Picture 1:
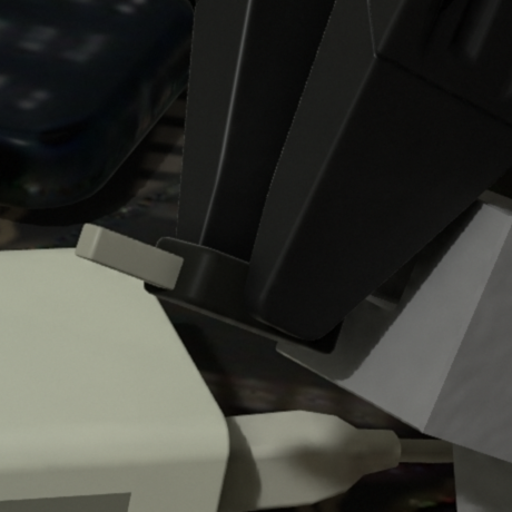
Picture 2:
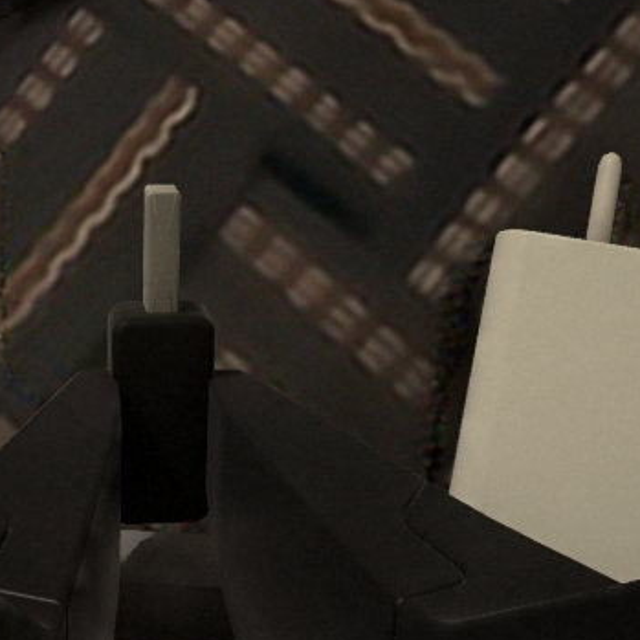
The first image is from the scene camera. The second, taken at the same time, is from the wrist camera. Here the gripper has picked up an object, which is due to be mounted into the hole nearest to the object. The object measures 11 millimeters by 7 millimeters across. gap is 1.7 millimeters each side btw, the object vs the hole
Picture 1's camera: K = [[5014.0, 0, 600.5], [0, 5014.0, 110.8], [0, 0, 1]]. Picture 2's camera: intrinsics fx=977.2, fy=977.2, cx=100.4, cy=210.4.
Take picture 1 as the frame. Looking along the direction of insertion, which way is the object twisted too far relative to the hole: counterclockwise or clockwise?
counterclockwise

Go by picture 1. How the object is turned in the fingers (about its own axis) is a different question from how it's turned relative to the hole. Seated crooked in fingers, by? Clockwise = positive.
-2°

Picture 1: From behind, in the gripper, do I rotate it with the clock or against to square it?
with

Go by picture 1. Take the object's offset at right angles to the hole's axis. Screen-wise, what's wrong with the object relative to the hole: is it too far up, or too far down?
It's too far down on the screen.

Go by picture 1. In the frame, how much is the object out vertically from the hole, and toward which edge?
9.9 mm, toward the bottom edge
